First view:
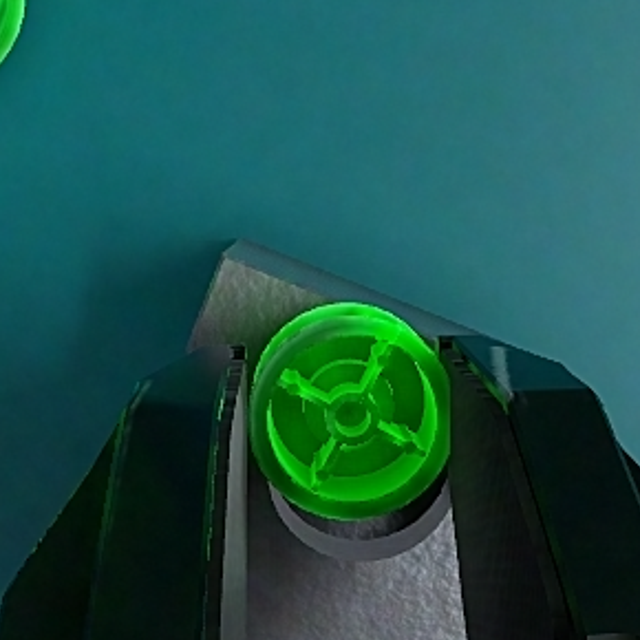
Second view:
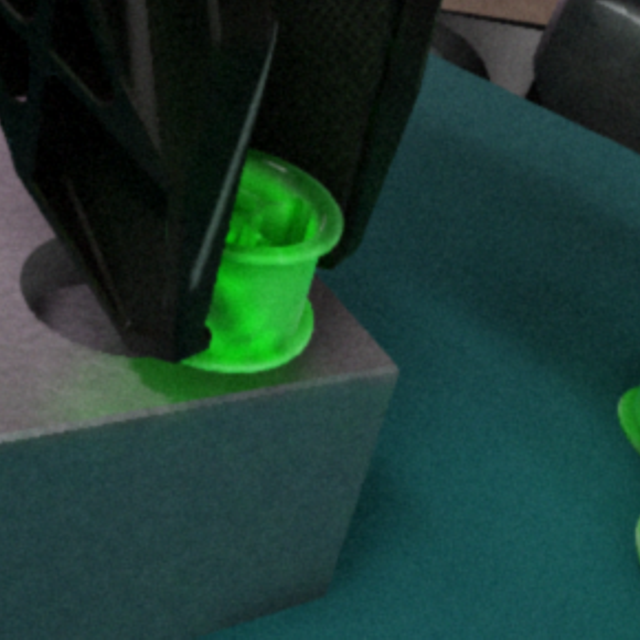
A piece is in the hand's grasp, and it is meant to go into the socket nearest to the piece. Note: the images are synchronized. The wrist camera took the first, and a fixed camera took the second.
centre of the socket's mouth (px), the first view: (363, 472)
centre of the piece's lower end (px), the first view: (346, 396)
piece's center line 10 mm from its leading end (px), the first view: (351, 415)
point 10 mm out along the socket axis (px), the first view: (367, 499)
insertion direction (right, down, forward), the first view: [-0.02, -0.15, 0.99]
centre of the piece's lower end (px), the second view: (212, 302)
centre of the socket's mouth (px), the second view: (125, 287)
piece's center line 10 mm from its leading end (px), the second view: (234, 215)
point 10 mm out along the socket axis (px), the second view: (144, 203)
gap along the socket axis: 3.4 mm
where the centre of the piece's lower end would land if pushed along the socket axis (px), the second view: (205, 330)
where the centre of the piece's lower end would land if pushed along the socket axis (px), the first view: (345, 390)

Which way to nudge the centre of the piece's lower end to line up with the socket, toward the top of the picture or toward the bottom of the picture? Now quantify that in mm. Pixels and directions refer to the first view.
down, 9.5 mm

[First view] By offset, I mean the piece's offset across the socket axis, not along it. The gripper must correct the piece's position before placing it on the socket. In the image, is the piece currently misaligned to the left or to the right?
To the left

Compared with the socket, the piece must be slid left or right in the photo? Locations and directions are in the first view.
Right

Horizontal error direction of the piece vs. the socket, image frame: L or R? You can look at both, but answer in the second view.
R
